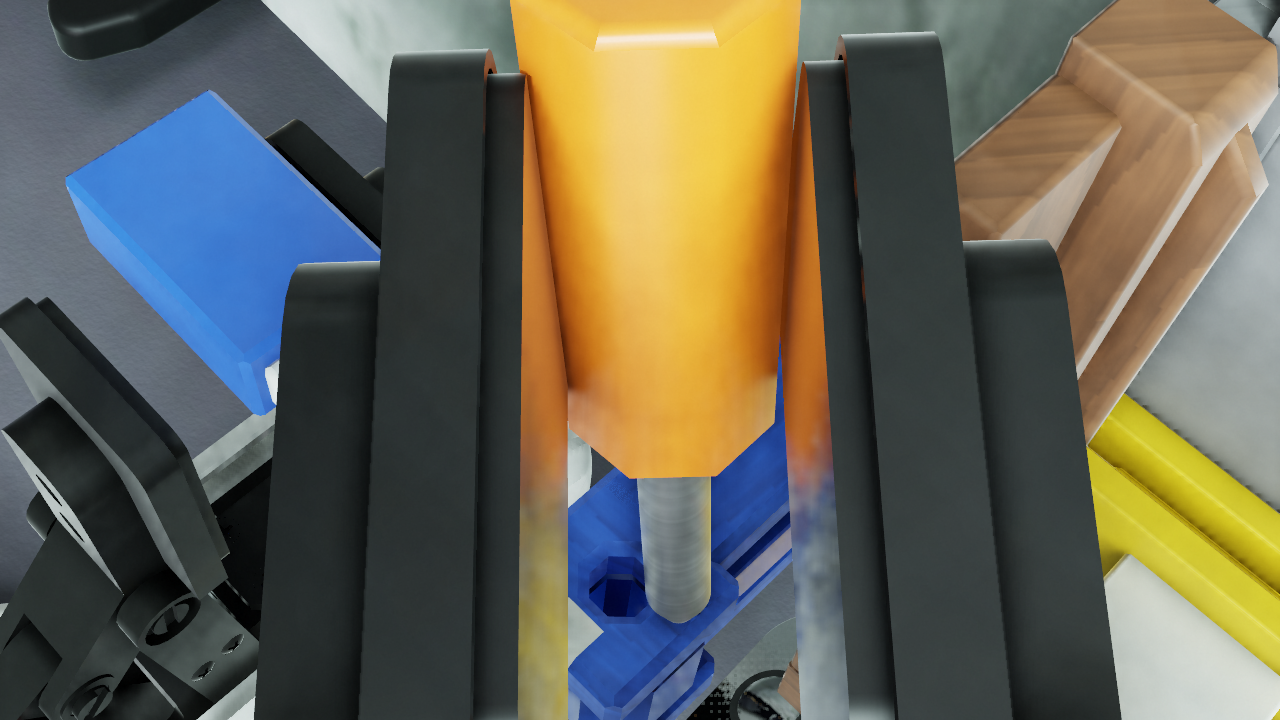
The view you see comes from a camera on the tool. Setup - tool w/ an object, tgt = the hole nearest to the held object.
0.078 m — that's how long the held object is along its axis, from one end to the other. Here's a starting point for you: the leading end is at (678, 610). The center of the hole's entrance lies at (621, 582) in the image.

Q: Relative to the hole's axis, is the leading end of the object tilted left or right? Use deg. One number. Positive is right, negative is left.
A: 7.1
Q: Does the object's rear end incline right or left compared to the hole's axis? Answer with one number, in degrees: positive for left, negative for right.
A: 7.1
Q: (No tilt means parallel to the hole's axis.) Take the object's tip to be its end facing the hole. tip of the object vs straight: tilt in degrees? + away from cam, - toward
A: -3.8°
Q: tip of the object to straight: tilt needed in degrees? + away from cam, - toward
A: +3.8°
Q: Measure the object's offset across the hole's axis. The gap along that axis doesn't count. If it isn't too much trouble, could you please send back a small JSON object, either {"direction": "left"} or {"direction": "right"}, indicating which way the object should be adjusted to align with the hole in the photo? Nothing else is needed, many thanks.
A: {"direction": "left"}
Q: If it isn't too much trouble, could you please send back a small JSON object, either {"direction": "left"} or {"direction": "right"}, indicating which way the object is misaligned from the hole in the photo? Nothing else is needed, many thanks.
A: {"direction": "right"}
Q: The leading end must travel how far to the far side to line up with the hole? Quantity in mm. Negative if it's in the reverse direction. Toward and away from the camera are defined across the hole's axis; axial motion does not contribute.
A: 5
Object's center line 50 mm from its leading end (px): (666, 274)
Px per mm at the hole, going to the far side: 9.3
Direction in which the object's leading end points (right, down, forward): [0.04, 0.58, 0.81]
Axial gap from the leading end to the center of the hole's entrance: 8 mm
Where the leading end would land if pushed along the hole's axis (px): (671, 640)
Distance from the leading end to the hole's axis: 8 mm
